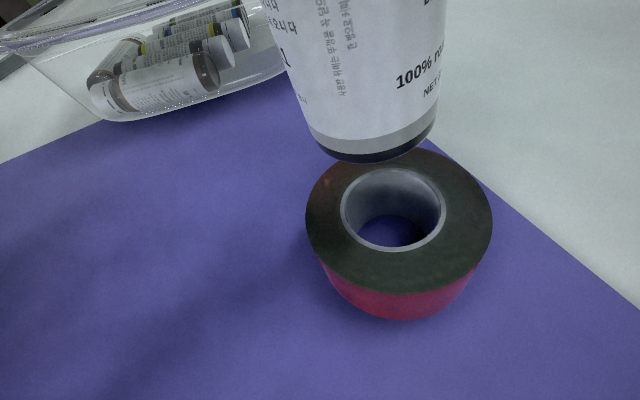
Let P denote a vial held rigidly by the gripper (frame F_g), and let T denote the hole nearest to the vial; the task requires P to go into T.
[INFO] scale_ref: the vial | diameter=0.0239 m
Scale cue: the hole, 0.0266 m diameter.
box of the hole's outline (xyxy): [345, 170, 439, 246]
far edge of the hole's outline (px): (389, 170)
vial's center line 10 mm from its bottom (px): (364, 76)
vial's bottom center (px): (371, 122)
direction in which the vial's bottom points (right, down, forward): [0.27, 0.55, 0.79]
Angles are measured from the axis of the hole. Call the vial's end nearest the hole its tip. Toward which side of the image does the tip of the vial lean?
Right
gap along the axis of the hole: 32.7 mm
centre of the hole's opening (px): (390, 205)
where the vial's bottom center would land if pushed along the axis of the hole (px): (376, 213)
